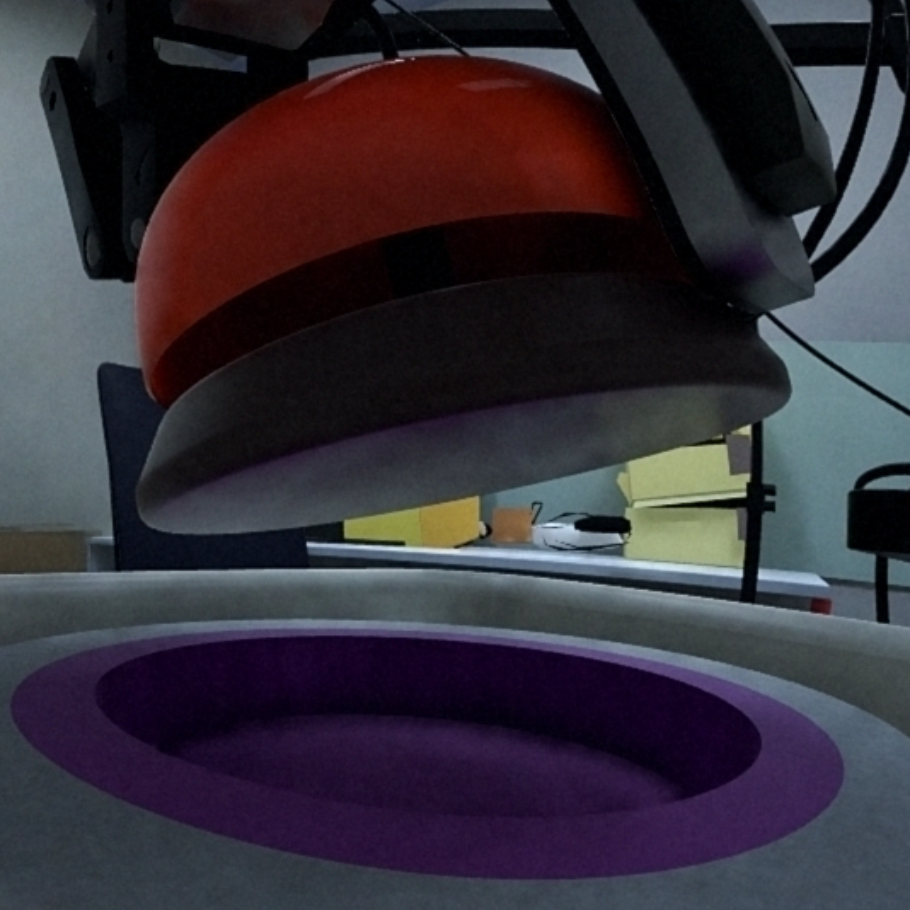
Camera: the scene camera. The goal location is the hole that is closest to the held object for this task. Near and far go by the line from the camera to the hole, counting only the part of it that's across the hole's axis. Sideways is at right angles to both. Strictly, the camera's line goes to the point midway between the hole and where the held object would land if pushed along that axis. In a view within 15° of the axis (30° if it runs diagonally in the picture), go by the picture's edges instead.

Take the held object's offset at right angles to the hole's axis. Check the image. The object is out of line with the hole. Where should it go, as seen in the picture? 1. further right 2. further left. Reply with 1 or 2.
2
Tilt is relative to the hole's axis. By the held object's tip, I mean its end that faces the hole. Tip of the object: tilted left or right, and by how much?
Right by 12°
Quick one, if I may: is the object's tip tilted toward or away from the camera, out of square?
Toward
